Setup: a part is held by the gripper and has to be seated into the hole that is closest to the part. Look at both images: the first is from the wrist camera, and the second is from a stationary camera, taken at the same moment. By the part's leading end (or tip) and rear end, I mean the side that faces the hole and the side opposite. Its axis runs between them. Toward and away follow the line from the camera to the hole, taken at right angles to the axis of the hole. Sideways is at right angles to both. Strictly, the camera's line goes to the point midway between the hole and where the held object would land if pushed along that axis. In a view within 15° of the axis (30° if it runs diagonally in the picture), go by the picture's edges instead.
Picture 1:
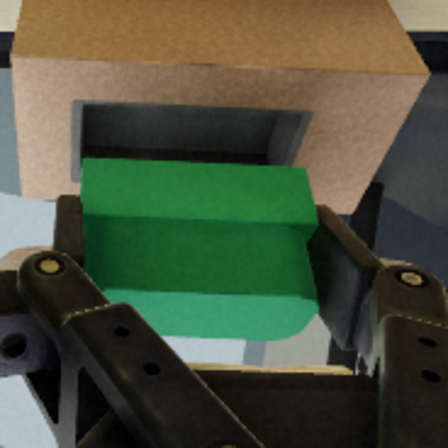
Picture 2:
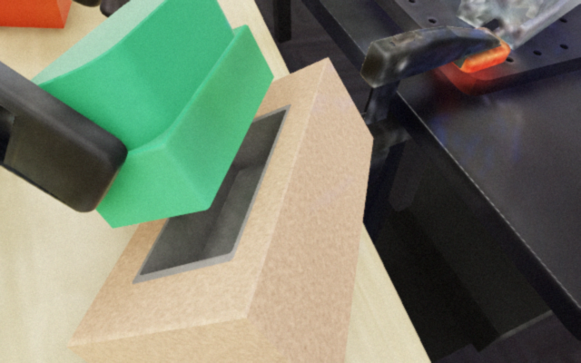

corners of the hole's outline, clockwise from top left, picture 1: (81, 103), (303, 114), (274, 189), (79, 180)
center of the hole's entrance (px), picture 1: (183, 149)
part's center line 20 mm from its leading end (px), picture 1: (190, 253)
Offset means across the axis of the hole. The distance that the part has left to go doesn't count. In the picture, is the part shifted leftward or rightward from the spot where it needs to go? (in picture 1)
It's shifted leftward.
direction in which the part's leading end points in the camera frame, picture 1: [0.03, -0.79, 0.61]
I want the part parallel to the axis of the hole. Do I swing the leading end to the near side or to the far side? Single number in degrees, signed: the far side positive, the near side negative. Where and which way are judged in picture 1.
6
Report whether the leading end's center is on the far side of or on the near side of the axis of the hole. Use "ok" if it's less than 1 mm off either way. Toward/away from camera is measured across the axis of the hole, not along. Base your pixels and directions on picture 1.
far side
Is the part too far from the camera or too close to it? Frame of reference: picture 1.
Too far from the camera, by 4.2 mm.
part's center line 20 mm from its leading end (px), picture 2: (164, 85)
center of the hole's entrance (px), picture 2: (220, 183)
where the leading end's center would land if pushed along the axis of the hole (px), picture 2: (231, 179)
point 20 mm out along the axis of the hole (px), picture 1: (189, 198)
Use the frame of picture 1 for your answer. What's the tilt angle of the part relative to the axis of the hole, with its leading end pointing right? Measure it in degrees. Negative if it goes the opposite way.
1
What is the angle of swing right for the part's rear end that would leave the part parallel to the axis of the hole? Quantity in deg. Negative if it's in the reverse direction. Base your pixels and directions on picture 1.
1
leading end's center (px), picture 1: (185, 194)
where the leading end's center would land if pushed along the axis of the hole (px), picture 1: (182, 159)
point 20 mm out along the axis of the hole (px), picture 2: (180, 134)
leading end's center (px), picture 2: (202, 143)
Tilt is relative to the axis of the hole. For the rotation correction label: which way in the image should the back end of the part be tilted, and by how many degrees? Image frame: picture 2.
Left, 5°
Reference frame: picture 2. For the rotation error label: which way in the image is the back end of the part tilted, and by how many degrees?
Right, 5°
